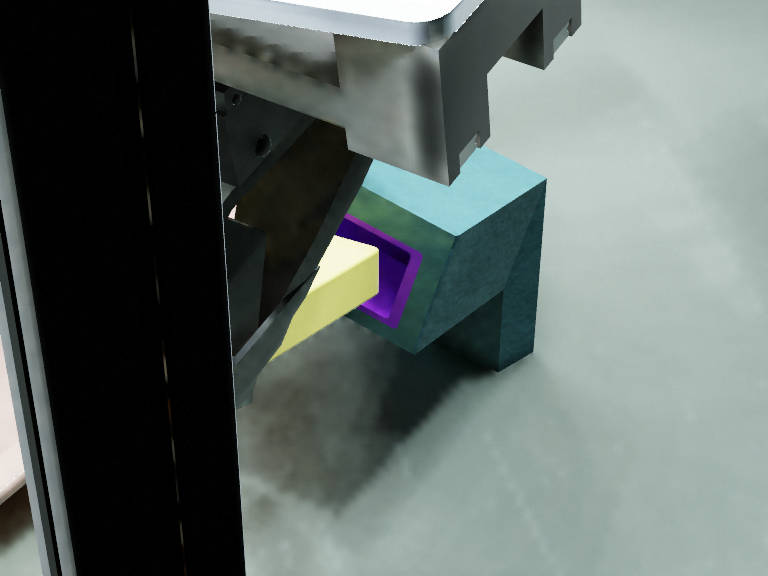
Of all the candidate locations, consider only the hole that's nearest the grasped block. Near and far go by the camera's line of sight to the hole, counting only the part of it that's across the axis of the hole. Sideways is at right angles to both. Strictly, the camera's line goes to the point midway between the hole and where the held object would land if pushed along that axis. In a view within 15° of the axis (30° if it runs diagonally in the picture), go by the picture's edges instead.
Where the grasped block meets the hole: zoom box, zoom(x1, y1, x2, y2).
zoom(220, 110, 470, 360)
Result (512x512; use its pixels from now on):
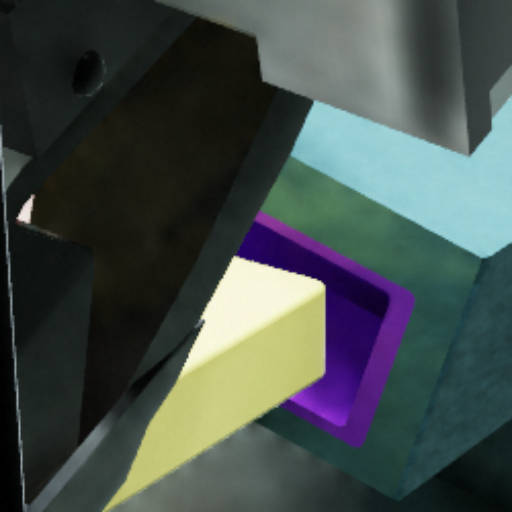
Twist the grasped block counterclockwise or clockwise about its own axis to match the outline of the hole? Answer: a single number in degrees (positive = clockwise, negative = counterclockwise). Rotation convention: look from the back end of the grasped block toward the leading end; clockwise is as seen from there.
+16
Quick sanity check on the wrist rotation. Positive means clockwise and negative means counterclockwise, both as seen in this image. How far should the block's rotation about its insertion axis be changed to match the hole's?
16°
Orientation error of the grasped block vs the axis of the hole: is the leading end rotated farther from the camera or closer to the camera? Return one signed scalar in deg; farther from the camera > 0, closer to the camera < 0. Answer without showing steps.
-8
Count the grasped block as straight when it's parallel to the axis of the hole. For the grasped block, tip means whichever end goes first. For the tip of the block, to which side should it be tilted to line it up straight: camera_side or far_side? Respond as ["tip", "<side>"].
["tip", "far_side"]
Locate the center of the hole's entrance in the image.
[234, 289]
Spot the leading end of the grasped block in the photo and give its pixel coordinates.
[223, 297]
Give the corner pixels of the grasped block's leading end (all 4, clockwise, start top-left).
[118, 221], [331, 281], [331, 375], [120, 312]
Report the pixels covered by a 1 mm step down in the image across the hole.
10.4
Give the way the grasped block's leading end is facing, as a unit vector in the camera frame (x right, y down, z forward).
[0.56, -0.35, 0.75]
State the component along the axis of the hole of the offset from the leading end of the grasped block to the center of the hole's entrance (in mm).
2.5
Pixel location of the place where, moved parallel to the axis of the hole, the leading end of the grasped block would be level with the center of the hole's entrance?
[236, 290]
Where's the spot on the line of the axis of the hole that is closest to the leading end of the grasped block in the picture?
[222, 296]
